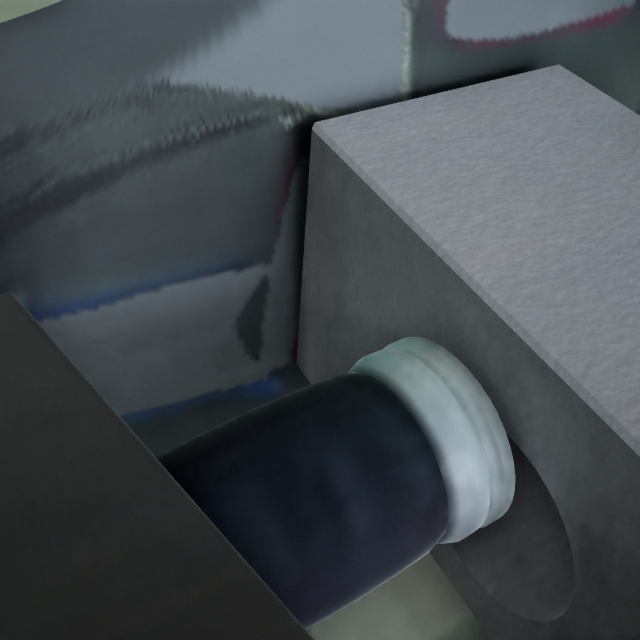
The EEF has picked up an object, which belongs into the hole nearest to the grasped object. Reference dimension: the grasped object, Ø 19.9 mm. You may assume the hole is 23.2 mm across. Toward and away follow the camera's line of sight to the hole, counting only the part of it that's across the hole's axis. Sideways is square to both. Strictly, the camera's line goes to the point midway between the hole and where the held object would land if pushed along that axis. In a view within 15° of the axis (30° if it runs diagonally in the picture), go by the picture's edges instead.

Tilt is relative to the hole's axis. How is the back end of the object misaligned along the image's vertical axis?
Tilted down
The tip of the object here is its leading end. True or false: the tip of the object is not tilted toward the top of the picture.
False
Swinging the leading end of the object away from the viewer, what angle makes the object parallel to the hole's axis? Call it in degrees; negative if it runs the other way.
-1
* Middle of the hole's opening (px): [487, 510]
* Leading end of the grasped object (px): [447, 426]
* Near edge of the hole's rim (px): [548, 489]
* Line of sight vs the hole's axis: 61°
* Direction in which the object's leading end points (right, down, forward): [0.84, -0.34, 0.42]
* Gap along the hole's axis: 1.4 mm
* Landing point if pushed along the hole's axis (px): [457, 422]
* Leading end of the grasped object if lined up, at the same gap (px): [477, 516]
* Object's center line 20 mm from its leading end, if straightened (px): [270, 508]
